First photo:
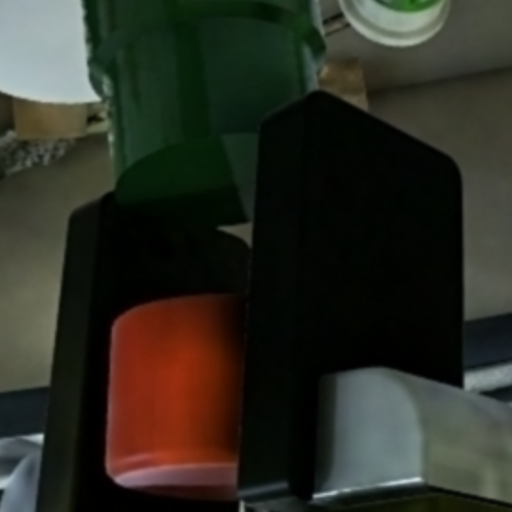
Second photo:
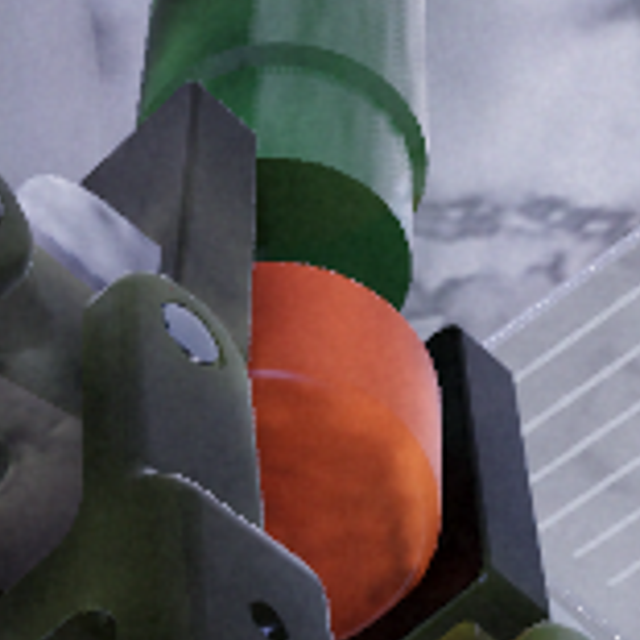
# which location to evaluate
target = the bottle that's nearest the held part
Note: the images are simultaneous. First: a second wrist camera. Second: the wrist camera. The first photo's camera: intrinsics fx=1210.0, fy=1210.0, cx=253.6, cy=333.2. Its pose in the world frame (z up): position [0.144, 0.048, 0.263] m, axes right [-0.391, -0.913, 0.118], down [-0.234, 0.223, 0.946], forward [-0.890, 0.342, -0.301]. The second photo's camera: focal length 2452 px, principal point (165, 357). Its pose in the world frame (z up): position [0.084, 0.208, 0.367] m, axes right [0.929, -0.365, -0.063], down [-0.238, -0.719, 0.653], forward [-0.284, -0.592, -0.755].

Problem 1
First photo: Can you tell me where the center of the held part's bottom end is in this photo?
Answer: (242, 332)
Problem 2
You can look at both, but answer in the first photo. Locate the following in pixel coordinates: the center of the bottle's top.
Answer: (223, 185)
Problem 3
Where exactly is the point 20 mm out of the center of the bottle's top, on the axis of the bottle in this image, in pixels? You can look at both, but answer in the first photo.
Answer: (245, 368)
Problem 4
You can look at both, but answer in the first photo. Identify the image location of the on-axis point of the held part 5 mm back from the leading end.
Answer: (241, 380)
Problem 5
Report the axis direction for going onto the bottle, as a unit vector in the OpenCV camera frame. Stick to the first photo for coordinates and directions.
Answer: [-0.12, -0.95, 0.30]
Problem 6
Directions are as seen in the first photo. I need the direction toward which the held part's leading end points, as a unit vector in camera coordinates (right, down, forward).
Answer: [0.02, -0.96, 0.27]
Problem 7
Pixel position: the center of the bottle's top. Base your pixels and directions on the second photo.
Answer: (273, 269)
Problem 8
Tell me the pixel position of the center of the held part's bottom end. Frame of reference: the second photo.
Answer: (272, 403)
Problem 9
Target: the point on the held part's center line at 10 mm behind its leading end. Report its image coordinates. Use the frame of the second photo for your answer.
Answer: (265, 479)
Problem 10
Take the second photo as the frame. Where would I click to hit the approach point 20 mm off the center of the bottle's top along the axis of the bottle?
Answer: (266, 435)
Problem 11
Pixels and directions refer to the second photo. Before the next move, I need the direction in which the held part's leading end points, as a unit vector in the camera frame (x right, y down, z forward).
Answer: [0.09, -0.54, 0.84]
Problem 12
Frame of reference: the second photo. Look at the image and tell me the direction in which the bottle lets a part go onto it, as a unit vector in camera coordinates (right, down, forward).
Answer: [0.06, -0.65, 0.75]
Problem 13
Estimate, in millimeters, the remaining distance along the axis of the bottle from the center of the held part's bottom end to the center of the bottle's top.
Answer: 16.3 mm
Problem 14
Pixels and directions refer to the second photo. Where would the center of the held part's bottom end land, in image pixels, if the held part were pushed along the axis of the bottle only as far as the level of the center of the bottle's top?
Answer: (278, 270)
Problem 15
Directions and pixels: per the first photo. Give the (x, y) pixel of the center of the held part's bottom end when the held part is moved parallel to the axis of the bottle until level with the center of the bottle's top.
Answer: (224, 183)
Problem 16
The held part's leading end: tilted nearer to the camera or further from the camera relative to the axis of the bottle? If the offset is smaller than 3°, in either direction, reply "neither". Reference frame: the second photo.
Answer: further
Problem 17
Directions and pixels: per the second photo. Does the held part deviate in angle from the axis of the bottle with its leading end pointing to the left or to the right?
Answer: right
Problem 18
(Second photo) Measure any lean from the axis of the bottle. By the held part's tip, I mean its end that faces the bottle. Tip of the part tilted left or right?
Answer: Right
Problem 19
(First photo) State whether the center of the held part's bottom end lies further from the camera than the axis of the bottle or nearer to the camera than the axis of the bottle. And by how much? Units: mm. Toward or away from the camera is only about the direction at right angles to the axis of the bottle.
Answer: nearer, 0.4 mm
